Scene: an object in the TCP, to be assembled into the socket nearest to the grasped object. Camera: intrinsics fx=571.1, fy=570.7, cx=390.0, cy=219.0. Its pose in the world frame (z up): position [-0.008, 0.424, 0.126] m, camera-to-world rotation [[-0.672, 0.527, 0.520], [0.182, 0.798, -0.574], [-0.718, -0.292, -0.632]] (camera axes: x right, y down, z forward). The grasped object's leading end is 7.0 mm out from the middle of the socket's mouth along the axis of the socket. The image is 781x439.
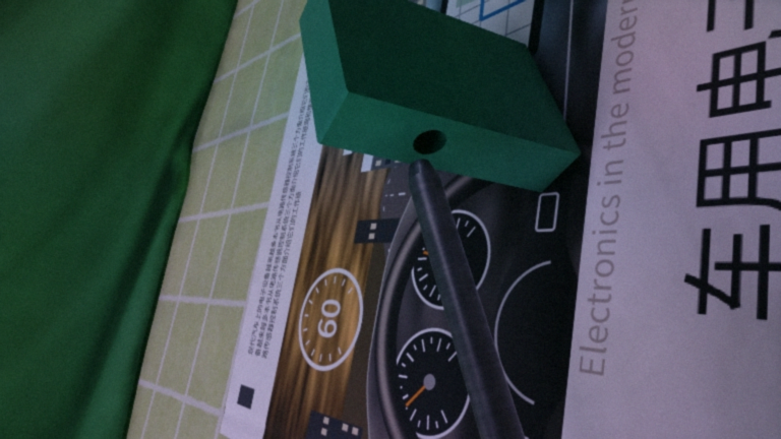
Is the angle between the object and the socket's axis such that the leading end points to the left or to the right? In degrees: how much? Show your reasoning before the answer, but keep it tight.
Leading end at [419, 165]
30 mm back along its center line: [464, 313]
If it were straight, that would be at [460, 309]
The difference has a component of 2.9 px to the right
At about 6.37 px/mm, that's 2.9 / 6.37 = 0.5 mm
Its back end leans asin(0.5 / 30) = 1° that way, so its leading end points to the left
Answer: 1° left
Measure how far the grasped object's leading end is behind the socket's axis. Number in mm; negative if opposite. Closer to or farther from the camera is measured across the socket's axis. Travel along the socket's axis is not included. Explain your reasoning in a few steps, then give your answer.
Leading end at [419, 165], socket at [429, 142]
Gap along the axis ≈ 7.0 mm
Pushed straight in, it lands at [411, 138]
Its miss has a component of 8.7 px toward the viewer
Scale that way ≈ 3.46 px/mm
Offset = 8.7 / 3.46 = 2.5 mm
Answer: -2.5
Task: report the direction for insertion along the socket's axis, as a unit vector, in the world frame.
[0.00, -1.00, 0.00]
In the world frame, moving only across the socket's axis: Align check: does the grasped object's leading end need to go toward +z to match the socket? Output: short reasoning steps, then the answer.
Move to the right ≈ 3.1 mm, along [-0.84, 0.00, -0.55]
Move away from the viewer ≈ 2.5 mm, along [0.55, 0.00, -0.84]
z: 3.1 × -0.55 + 2.5 × -0.84 = -3.8 mm
Answer: No
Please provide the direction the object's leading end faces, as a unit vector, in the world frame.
[-0.03, -1.00, 0.07]
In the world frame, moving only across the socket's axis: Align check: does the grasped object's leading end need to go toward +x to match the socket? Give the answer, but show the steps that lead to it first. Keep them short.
Move to the right ≈ 3.1 mm, along [-0.84, 0.00, -0.55]
Move away from the viewer ≈ 2.5 mm, along [0.55, 0.00, -0.84]
x: 3.1 × -0.84 + 2.5 × 0.55 = -1.2 mm
Answer: No
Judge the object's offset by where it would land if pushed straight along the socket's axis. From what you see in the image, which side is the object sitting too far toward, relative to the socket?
The left
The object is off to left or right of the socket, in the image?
Left
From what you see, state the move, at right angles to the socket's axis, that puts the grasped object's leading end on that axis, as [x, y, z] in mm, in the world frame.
[-1.3, 0.0, -3.8]
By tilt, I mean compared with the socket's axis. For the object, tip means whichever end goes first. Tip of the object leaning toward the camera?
Yes
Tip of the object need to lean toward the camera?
No
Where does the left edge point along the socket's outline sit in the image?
[413, 147]
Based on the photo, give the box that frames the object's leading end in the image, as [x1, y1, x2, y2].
[406, 157, 432, 173]
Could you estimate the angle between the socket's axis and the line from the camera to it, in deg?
49
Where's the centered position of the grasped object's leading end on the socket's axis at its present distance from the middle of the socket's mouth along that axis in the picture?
[438, 169]
